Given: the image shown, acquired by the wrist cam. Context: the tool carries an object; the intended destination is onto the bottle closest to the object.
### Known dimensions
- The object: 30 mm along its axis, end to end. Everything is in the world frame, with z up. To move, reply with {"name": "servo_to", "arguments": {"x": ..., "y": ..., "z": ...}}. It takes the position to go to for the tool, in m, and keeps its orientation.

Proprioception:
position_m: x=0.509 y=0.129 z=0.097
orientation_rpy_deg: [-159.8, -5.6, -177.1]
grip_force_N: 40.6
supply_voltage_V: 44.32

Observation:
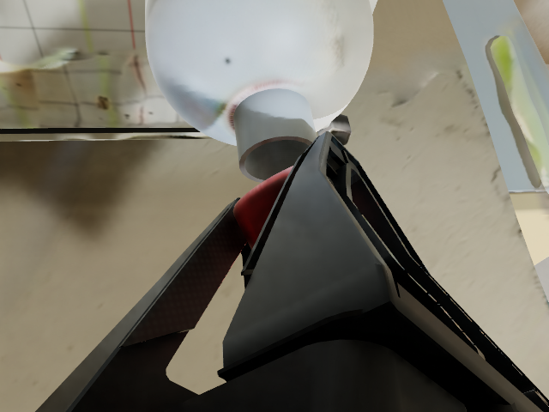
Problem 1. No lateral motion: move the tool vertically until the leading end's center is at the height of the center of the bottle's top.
{"name": "servo_to", "arguments": {"x": 0.509, "y": 0.129, "z": 0.086}}
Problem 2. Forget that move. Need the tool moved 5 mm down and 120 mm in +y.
{"name": "servo_to", "arguments": {"x": 0.509, "y": 0.249, "z": 0.092}}
